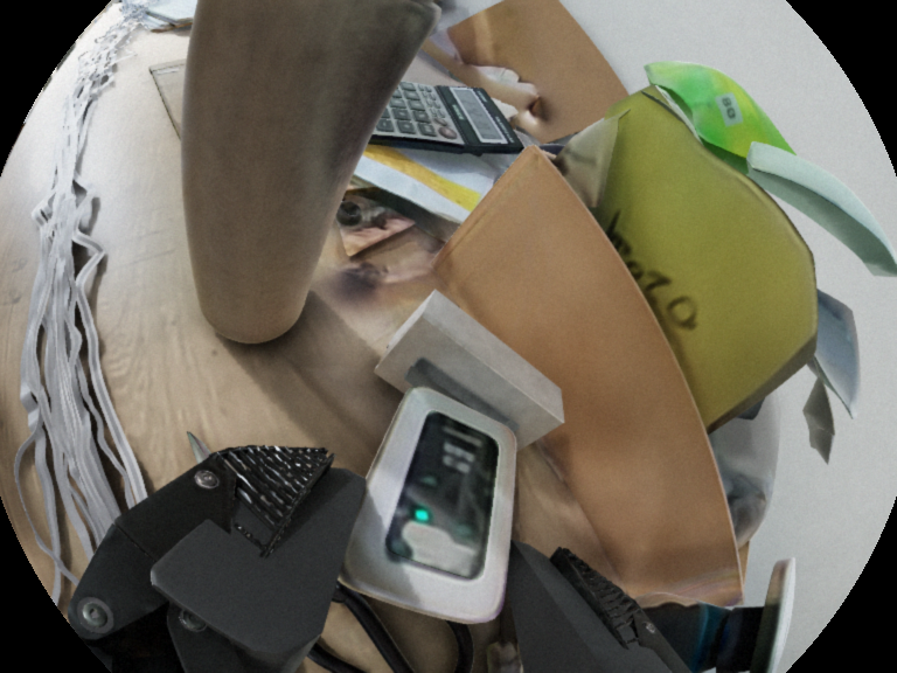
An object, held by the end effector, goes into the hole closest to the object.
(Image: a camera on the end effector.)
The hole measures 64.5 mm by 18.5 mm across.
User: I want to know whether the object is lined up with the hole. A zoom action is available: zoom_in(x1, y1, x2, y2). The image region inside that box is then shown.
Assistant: zoom_in(260, 243, 690, 673)
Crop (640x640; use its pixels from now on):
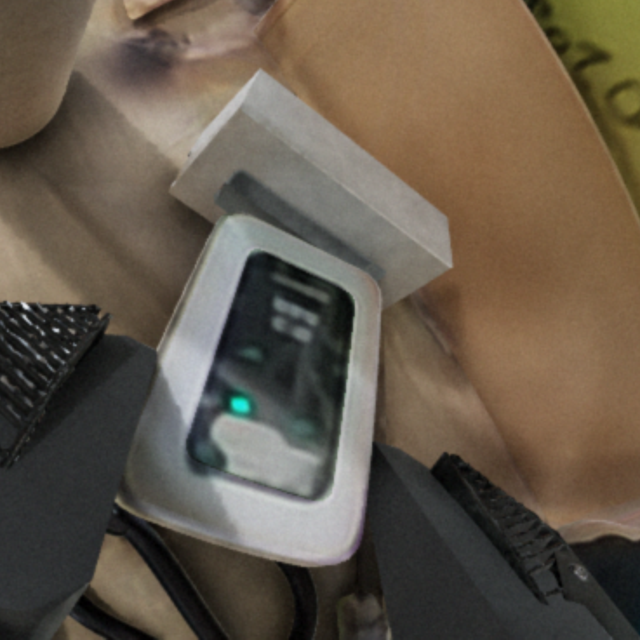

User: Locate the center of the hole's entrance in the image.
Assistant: [302, 238]

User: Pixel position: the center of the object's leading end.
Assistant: [299, 252]

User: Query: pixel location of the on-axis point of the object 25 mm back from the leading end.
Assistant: [285, 309]

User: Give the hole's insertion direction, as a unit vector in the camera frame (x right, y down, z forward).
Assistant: [0.18, -0.53, 0.83]

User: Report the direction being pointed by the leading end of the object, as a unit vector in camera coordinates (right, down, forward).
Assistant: [0.19, -0.53, 0.83]

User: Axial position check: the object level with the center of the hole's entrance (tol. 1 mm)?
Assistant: Yes

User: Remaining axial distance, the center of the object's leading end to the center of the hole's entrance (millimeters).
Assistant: 0.5 mm

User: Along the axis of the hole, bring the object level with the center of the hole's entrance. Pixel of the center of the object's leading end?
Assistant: [299, 251]

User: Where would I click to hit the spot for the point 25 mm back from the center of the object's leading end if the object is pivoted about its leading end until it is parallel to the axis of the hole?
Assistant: [286, 310]

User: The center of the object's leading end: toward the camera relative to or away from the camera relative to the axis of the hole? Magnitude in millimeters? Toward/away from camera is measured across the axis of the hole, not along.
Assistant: Away, 6.4 mm

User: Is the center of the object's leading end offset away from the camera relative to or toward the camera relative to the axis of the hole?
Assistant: Away

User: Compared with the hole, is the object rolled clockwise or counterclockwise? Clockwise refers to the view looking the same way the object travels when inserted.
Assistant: Counterclockwise

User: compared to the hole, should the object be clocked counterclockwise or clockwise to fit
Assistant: clockwise

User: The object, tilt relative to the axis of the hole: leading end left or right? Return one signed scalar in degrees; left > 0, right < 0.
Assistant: -0.4
